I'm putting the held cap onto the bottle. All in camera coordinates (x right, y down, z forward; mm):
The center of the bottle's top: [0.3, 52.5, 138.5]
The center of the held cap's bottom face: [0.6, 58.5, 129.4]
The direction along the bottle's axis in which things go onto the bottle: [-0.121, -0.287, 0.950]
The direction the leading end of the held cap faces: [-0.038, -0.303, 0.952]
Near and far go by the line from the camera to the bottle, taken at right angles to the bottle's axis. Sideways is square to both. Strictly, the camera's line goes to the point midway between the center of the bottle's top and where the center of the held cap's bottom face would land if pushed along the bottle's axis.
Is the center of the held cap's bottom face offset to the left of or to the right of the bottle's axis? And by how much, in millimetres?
1.4 mm left
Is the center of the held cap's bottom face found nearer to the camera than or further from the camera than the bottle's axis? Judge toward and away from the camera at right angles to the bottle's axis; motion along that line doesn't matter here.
further
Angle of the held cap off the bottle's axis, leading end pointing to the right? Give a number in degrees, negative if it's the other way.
4.9
